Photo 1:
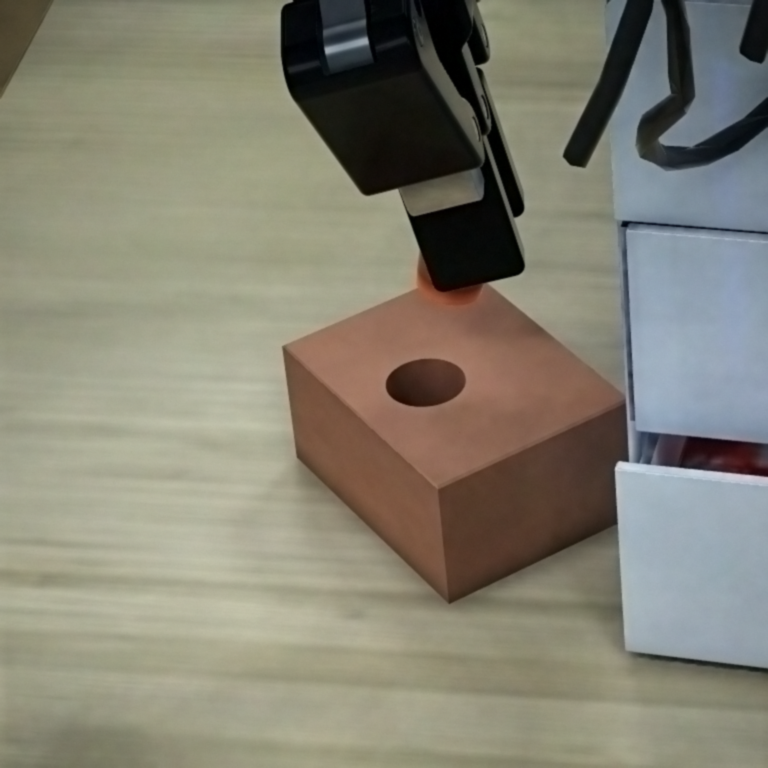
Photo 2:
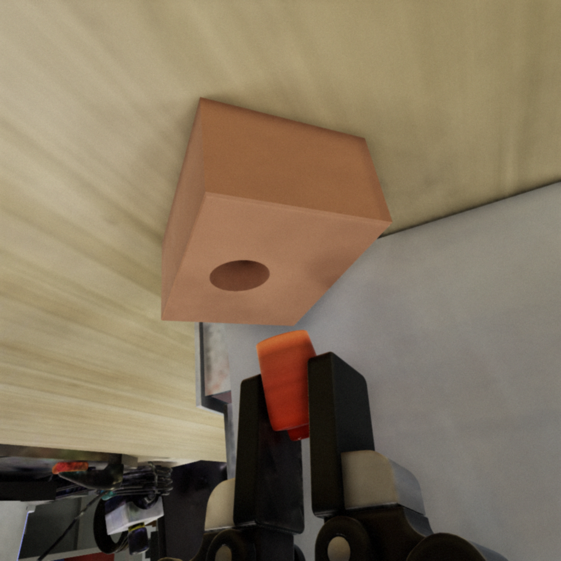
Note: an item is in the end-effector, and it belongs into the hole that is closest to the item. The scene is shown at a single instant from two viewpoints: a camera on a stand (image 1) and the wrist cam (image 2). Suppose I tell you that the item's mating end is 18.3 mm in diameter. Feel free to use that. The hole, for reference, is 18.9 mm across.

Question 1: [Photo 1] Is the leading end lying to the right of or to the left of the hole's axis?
right
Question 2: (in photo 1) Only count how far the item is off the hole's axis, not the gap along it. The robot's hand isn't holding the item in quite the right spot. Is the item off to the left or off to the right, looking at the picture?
It's off to the right.
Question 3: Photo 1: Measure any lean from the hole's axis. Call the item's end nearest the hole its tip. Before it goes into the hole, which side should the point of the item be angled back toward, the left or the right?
It should be angled back toward the right.
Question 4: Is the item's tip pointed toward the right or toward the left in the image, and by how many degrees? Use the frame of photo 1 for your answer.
Toward the left, 14.8°
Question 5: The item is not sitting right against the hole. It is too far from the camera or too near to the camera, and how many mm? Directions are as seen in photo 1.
Too far from the camera, by 7.3 mm.
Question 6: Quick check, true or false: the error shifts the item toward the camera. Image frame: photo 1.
False
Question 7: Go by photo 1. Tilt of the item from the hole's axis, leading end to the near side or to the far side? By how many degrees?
0.9° to the far side
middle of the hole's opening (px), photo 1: [425, 382]
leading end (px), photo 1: [448, 286]
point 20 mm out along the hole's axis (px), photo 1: [418, 313]
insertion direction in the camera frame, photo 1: [0.09, 0.80, 0.59]
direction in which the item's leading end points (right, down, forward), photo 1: [-0.17, 0.79, 0.59]
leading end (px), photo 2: [281, 338]
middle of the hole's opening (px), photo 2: [239, 276]
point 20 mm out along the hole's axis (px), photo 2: [245, 335]
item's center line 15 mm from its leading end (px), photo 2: [295, 388]
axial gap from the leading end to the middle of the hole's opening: 21.7 mm
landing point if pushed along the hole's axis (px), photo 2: [272, 274]
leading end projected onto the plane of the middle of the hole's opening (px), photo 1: [455, 361]
